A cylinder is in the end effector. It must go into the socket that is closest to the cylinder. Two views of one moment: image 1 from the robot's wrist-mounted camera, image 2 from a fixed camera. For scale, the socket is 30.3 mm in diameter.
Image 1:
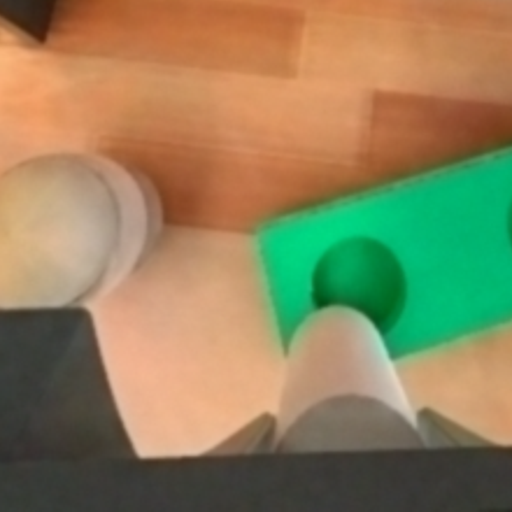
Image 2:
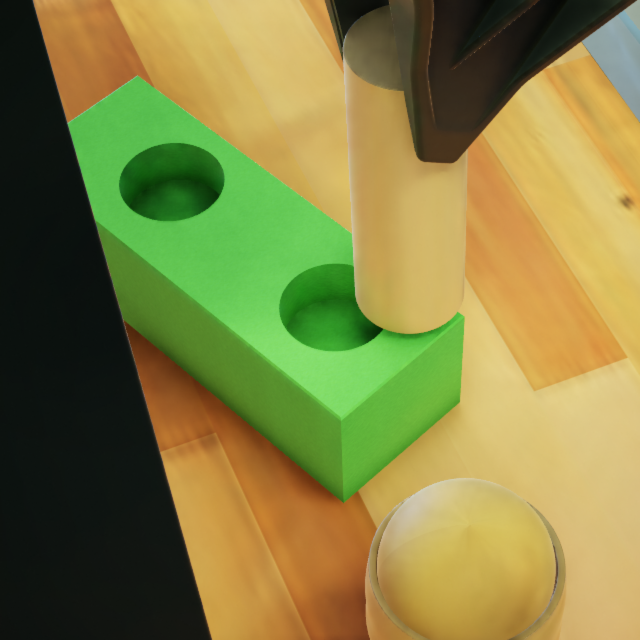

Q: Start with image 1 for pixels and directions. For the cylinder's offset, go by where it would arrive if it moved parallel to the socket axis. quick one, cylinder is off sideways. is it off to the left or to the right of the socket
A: to the left
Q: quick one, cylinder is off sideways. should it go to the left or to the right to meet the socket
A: to the right
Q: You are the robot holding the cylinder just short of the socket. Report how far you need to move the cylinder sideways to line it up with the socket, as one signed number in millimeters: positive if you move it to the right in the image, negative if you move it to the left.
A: +7.1 mm
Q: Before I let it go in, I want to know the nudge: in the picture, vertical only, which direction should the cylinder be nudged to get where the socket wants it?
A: Up
